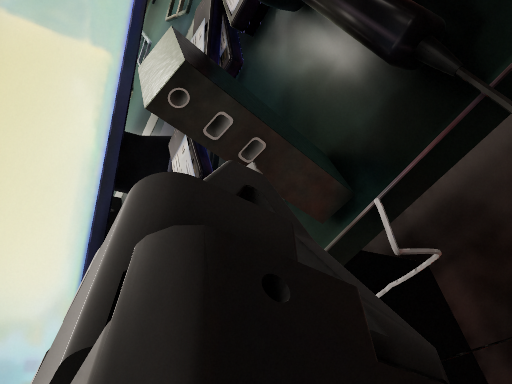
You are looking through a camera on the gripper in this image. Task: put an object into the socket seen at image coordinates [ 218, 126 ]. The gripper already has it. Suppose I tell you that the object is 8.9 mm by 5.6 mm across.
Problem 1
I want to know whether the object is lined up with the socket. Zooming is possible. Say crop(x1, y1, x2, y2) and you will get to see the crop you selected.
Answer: crop(180, 100, 280, 200)
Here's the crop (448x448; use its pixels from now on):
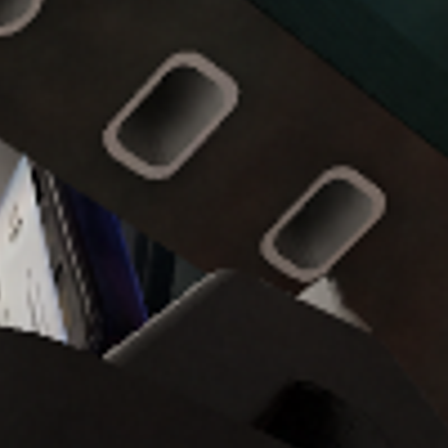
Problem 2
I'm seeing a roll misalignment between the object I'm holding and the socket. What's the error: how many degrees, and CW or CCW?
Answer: 9° CW
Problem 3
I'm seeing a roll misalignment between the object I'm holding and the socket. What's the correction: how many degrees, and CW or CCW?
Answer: 9° CCW
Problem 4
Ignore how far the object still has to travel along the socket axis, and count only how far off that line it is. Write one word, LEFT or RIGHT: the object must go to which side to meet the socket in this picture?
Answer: LEFT
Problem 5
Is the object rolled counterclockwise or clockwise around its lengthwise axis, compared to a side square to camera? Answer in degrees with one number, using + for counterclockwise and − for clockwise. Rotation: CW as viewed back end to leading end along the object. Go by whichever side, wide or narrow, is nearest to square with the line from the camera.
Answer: +23
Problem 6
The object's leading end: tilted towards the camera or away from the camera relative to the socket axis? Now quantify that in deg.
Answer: 2° towards
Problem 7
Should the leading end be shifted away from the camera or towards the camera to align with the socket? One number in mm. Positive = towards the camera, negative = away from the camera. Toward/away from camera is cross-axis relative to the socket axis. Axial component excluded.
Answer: +6.7
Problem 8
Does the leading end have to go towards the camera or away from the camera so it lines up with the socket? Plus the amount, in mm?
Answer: 6.7 mm towards
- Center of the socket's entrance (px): (171, 116)
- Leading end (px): (301, 300)
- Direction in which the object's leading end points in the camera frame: [-0.21, -0.67, 0.71]
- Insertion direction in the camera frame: [-0.28, -0.61, 0.74]
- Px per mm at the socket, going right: 11.5
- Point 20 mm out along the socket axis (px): (223, 240)
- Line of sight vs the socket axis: 32°
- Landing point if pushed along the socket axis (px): (236, 159)
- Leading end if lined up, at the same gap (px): (230, 257)
